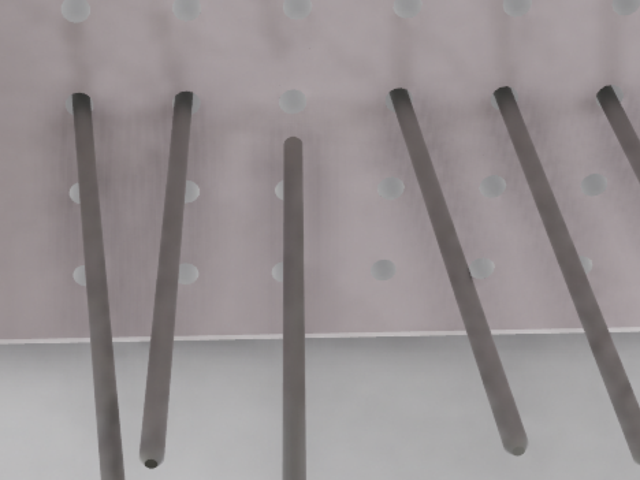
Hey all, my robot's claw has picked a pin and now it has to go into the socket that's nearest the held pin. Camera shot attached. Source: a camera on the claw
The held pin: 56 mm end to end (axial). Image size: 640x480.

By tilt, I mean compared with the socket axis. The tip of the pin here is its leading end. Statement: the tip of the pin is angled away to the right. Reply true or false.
true

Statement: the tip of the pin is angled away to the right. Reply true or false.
true

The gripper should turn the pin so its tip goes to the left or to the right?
So the tip goes to the left.

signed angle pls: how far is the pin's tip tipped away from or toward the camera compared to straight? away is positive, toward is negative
-9°
